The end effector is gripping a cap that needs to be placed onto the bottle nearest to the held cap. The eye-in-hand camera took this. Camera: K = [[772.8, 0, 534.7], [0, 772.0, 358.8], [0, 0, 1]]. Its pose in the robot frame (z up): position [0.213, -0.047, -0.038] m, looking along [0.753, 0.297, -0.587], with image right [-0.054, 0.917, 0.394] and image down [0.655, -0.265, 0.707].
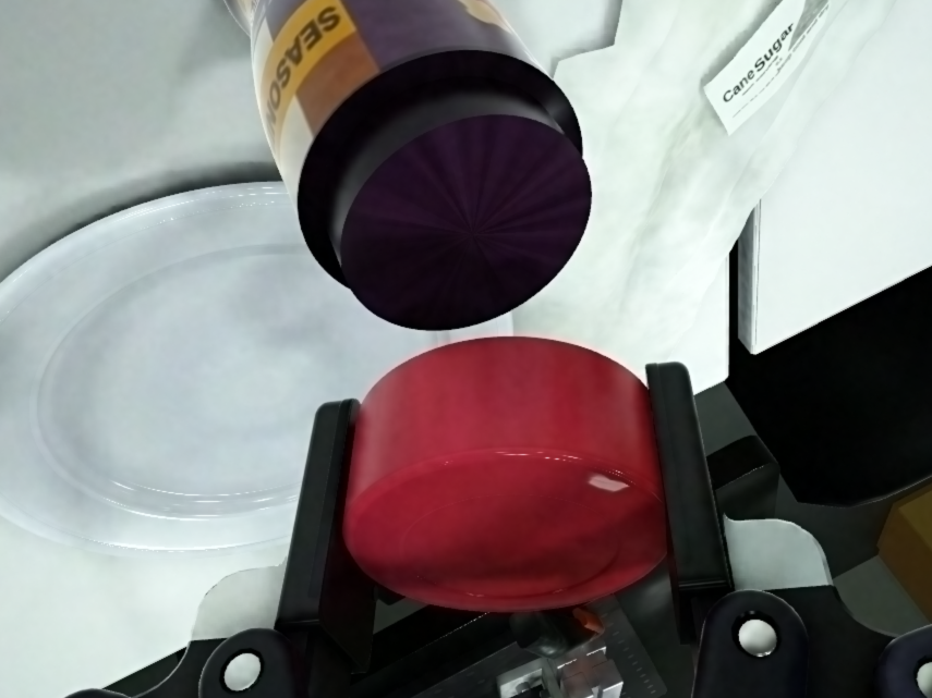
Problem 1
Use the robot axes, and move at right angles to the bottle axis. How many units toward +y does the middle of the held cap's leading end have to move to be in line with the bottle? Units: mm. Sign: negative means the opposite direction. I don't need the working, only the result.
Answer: 2.0
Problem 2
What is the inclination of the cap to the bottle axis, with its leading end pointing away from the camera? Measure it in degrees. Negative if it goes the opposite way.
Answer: 7
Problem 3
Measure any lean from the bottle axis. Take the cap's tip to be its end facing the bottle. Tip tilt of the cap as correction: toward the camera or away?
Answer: As correction, the tip should be tilted 7° toward the camera.
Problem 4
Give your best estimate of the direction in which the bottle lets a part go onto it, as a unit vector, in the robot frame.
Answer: [0.00, 0.00, -1.00]
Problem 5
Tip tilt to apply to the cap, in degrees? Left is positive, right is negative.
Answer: +20°
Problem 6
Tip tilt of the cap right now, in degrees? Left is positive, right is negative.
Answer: -20°
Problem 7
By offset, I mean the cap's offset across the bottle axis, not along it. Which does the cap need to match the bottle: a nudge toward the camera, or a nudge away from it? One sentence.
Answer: It needs a nudge toward the camera.
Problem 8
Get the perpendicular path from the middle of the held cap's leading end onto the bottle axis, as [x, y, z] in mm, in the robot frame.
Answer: [-24.6, 2.0, 0.0]
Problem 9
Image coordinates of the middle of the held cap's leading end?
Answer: (509, 436)
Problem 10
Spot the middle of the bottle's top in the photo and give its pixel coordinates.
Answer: (472, 234)
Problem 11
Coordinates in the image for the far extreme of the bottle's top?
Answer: (509, 312)
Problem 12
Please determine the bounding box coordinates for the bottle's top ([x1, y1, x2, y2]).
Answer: [339, 113, 592, 331]
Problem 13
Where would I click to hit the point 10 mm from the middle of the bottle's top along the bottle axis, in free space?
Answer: (495, 275)
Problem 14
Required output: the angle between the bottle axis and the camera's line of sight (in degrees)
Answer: 44
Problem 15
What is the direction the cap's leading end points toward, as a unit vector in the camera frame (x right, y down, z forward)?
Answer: [-0.03, -0.75, 0.66]
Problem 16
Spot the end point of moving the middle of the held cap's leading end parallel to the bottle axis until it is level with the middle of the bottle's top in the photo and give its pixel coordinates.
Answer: (463, 341)
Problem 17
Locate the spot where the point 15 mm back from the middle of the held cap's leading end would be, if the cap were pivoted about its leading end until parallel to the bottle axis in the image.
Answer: (545, 511)
